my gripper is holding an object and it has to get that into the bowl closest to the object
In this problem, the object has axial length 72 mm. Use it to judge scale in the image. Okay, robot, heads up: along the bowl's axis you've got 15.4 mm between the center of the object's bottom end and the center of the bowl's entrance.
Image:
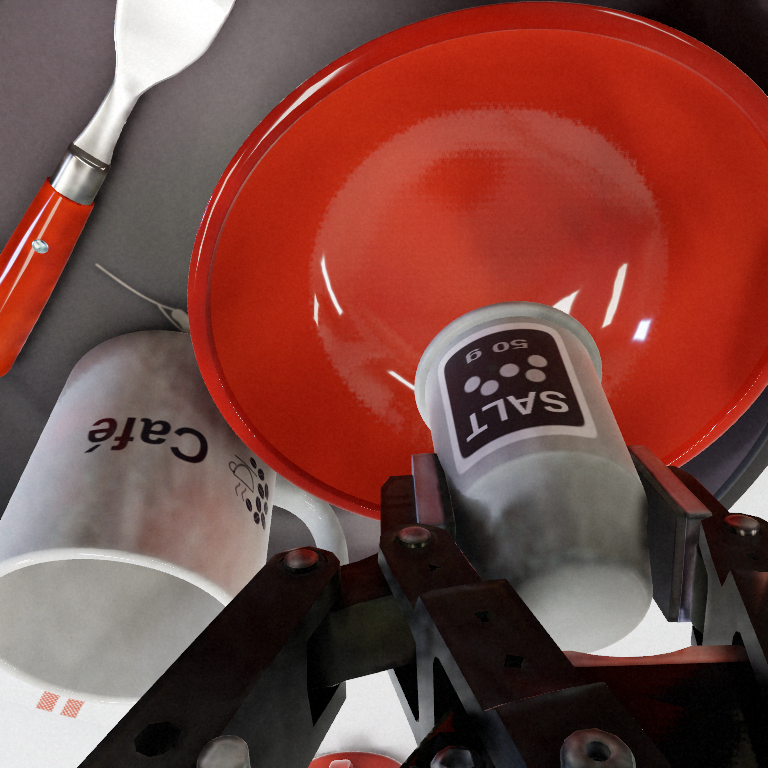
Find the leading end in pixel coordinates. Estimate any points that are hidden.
(506, 378)
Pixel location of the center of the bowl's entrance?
(495, 338)
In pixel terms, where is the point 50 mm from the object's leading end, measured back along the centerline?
(547, 524)
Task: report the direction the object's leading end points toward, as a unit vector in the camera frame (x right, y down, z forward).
[-0.03, -0.58, 0.82]
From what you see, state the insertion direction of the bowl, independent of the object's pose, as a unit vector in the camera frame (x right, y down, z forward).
[-0.02, -0.65, 0.76]
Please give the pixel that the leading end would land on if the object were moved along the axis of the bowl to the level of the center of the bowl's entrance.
(497, 341)
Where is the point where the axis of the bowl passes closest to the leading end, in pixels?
(503, 375)
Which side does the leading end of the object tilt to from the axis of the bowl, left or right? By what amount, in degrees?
Left, 2 deg
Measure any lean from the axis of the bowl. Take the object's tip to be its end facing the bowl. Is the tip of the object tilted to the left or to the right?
The tip is tilted to the left.
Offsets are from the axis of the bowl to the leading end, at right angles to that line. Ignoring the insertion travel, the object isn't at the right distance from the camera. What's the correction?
Bring it closer to the camera.
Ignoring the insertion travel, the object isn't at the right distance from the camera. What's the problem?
It's too far from the camera.
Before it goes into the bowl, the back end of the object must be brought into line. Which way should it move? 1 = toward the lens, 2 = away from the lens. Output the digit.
2
